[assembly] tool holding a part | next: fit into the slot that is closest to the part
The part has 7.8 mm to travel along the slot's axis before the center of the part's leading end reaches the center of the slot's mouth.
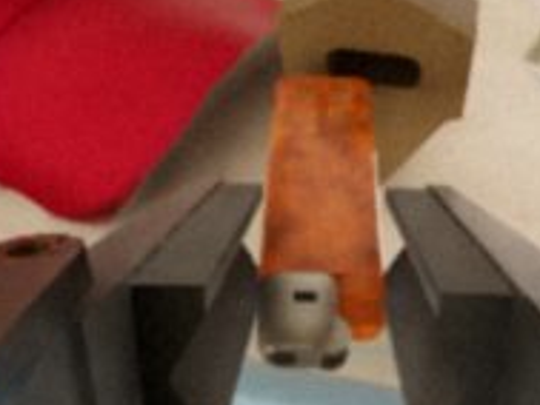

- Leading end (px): (323, 91)
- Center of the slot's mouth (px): (373, 68)
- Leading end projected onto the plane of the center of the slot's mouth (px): (329, 71)

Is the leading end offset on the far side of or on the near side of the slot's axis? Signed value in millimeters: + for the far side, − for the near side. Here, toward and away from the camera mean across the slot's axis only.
5.4

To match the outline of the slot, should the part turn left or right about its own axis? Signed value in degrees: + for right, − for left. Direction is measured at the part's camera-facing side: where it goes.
-5.1

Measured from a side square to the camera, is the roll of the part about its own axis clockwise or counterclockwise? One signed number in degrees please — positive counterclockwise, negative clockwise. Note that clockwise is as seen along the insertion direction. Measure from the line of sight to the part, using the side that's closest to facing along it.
-1.7

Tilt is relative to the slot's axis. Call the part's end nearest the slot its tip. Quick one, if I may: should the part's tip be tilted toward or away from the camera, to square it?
Toward

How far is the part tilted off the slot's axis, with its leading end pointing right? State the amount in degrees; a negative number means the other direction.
-10.5
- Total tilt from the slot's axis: 14.8 degrees
